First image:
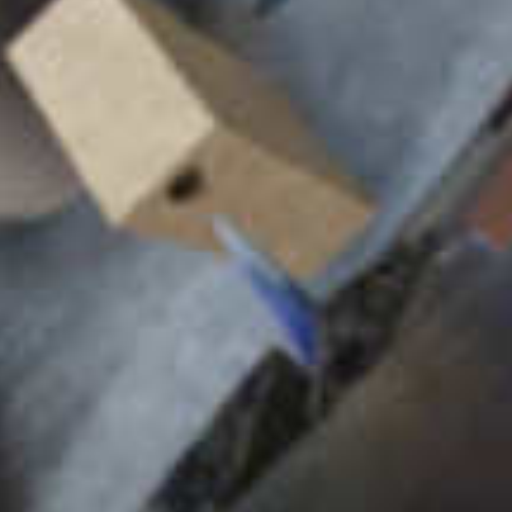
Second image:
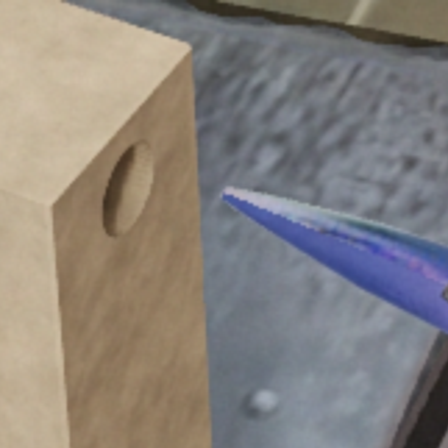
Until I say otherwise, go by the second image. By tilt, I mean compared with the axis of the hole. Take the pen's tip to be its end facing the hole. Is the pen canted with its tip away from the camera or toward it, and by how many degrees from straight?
Tip toward the camera, 6.5°
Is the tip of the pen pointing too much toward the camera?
Yes
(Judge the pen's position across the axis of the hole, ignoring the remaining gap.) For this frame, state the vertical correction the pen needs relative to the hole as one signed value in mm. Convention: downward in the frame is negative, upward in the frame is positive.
-2.8 mm
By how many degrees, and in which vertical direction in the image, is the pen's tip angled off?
3.8° up
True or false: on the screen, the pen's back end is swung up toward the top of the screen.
False
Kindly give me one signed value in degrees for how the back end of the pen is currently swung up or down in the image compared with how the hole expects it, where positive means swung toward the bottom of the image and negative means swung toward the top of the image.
+3.8°
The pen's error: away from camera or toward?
Toward the camera.
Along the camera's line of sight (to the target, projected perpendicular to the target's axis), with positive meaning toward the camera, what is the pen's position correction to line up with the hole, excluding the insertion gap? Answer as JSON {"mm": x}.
{"mm": -1.0}
